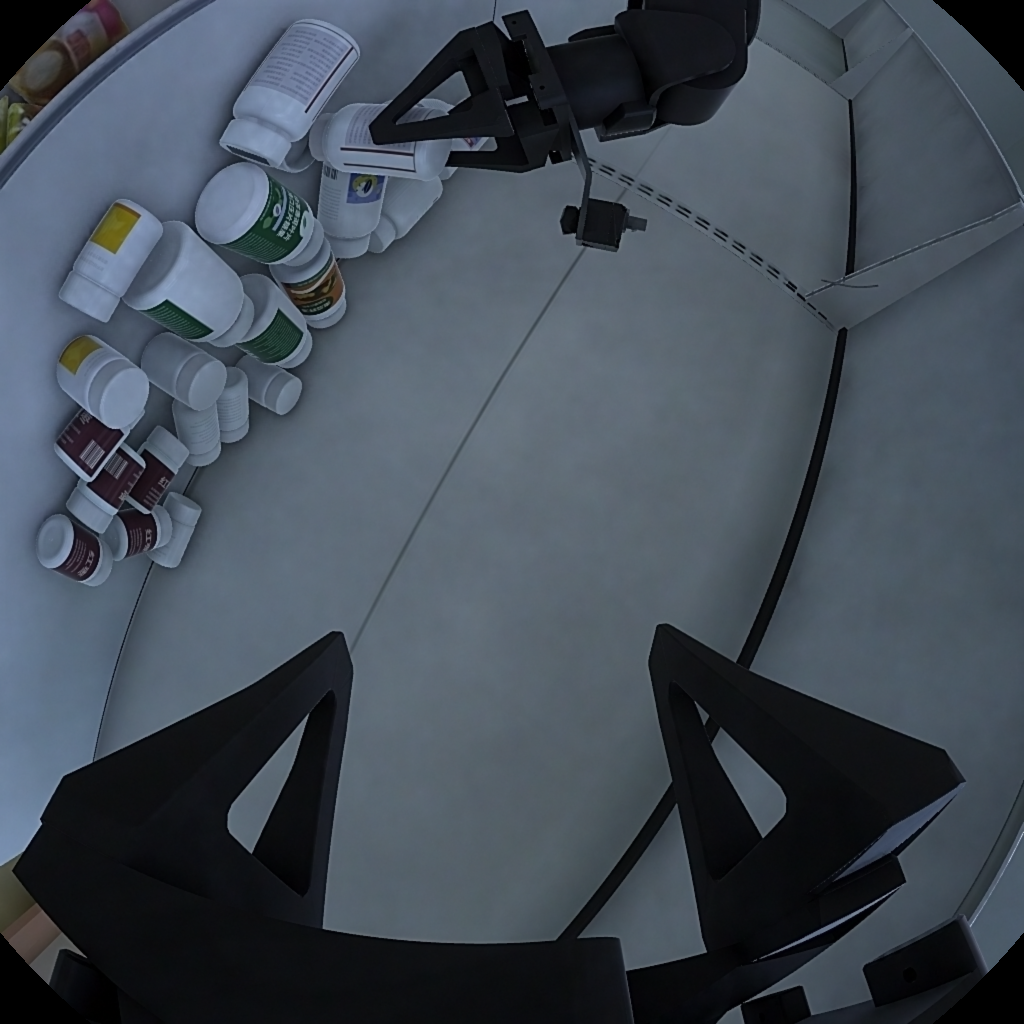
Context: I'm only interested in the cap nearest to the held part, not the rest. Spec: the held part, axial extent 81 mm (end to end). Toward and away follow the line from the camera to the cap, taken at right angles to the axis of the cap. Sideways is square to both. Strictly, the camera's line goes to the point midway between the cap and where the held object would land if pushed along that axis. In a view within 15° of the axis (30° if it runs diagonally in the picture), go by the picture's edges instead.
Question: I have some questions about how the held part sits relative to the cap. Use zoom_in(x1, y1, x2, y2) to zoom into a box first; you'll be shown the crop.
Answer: zoom_in(250, 10, 500, 260)
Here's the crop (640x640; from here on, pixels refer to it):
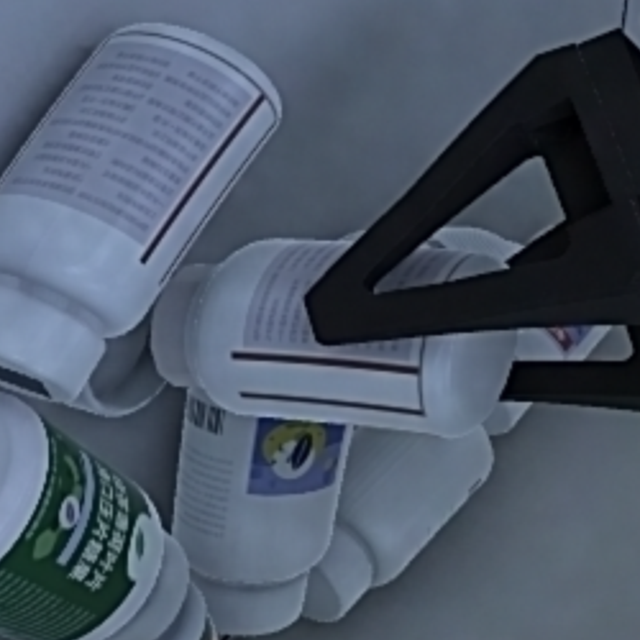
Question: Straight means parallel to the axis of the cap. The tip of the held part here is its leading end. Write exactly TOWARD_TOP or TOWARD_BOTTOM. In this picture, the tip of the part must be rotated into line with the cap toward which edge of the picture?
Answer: TOWARD_TOP
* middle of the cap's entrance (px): (138, 346)
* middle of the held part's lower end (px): (190, 324)
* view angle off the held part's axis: 56°
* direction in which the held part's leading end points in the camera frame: [-0.95, -0.31, 0.00]
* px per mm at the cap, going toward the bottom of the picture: 3.8
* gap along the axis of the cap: 9 mm
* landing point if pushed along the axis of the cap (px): (163, 318)
